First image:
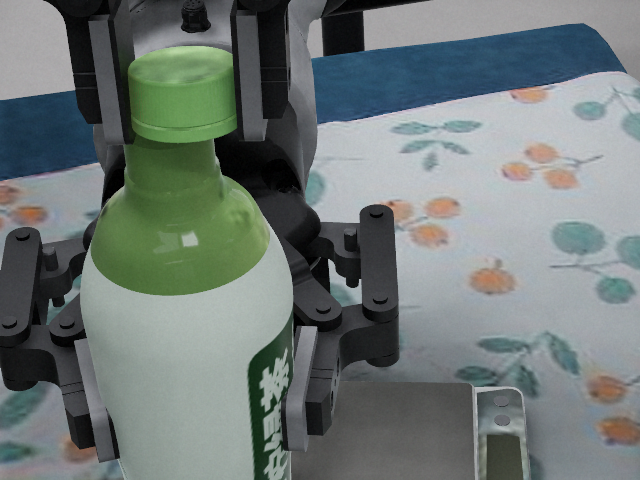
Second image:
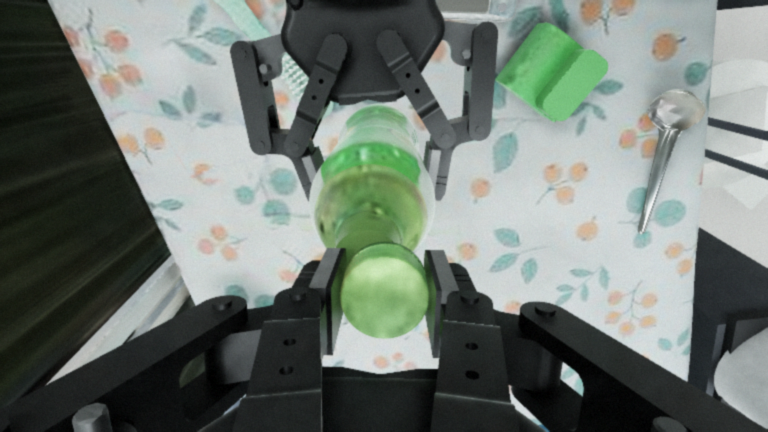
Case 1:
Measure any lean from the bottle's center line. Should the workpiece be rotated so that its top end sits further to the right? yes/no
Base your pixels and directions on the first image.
no
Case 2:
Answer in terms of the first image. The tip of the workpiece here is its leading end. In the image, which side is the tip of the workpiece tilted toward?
Left
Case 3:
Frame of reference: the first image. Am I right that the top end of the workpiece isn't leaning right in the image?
No
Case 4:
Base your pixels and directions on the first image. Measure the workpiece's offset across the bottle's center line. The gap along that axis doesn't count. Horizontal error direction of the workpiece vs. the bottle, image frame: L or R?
R
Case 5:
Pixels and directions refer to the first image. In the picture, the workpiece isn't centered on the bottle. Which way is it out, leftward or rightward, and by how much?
Rightward, 5.9 mm
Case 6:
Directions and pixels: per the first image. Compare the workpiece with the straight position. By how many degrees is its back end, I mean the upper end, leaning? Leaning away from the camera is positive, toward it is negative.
+10°
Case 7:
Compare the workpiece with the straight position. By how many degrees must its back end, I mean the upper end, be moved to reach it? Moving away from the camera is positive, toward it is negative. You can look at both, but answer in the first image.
-10°
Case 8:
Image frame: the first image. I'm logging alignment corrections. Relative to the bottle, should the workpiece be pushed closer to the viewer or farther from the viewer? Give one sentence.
It should be pushed farther from the viewer.
